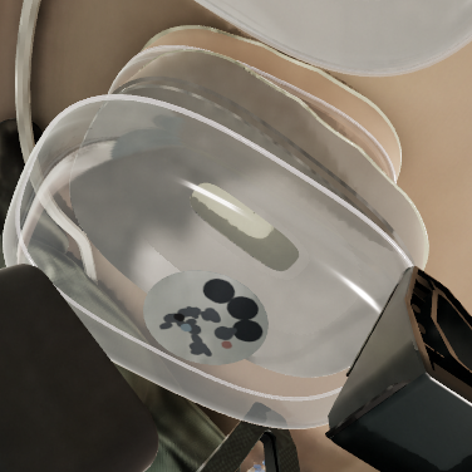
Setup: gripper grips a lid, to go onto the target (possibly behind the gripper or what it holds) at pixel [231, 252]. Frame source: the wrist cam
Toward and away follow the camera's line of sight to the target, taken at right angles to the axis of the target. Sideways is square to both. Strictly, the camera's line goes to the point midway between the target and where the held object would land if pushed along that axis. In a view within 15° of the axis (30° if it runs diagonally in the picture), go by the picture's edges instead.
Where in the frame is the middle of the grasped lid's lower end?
(216, 275)

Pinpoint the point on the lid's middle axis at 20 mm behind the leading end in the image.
(206, 315)

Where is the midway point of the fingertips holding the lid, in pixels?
(332, 359)

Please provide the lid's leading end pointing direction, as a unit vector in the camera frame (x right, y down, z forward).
[0.14, -0.55, 0.83]

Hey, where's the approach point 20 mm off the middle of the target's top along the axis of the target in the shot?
(213, 284)

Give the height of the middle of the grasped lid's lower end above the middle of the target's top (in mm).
17 mm

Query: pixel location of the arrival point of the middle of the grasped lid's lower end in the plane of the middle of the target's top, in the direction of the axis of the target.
(231, 248)

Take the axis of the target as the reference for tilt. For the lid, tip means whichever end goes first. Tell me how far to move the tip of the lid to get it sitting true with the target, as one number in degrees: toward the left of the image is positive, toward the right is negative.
-9°

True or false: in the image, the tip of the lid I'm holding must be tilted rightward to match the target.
True

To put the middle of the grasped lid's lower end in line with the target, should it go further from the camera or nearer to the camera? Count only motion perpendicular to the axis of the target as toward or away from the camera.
Further

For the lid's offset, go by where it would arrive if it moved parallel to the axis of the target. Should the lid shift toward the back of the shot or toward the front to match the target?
Toward the back
